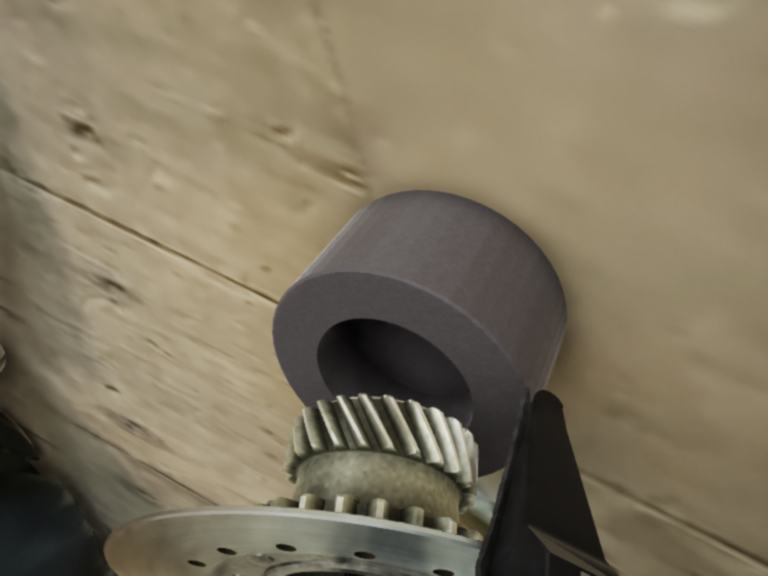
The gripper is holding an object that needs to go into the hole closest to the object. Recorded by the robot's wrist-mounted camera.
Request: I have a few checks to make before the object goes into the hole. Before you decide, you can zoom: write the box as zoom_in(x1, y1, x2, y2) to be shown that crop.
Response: zoom_in(230, 176, 630, 576)
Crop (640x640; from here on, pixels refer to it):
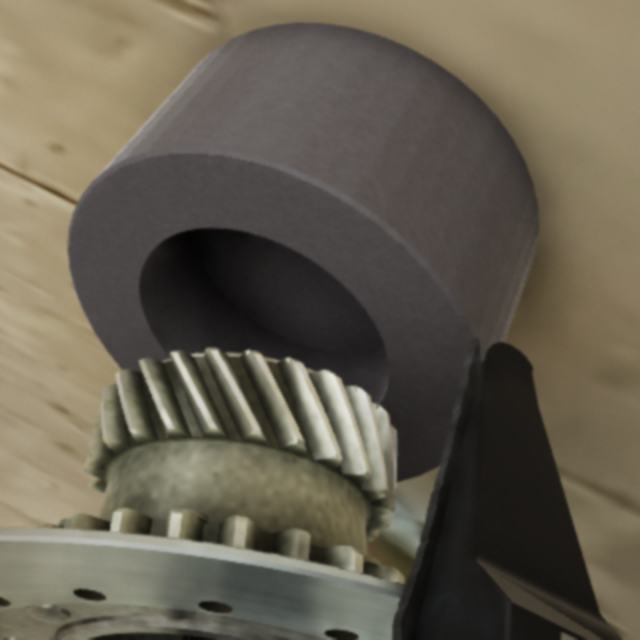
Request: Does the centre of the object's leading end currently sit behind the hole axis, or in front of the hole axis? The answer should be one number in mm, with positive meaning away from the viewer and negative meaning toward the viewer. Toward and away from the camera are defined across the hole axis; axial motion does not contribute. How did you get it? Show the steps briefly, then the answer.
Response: Leading end at (249, 415), hole at (258, 335)
Gap along the axis ≈ 19.0 mm
Pushed straight in, it lands at (294, 334)
Its miss has a component of 19.2 px toward the viewer
Scale that way ≈ 3.5 px/mm
Offset = 19.2 / 3.5 = 5.5 mm
So: -5.5
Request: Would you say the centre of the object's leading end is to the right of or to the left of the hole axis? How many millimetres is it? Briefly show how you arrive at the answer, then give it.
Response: Leading end at (249, 415), hole at (258, 335)
Gap along the axis ≈ 19.0 mm
Pushed straight in, it lands at (294, 334)
Its miss has a component of 30.7 px to the right
Scale that way ≈ 5.71 px/mm
Offset = 30.7 / 5.71 = 5.4 mm
So: Right, 5.4 mm
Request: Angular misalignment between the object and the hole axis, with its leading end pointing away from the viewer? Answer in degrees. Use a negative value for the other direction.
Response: -5
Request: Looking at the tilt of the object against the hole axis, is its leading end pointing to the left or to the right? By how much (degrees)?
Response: Left, 19°
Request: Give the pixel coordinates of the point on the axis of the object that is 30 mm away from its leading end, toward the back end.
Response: (220, 608)
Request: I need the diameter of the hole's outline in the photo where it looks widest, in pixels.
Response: 274 px
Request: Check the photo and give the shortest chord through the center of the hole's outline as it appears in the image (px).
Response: 167 px
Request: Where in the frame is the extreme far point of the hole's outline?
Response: (221, 401)
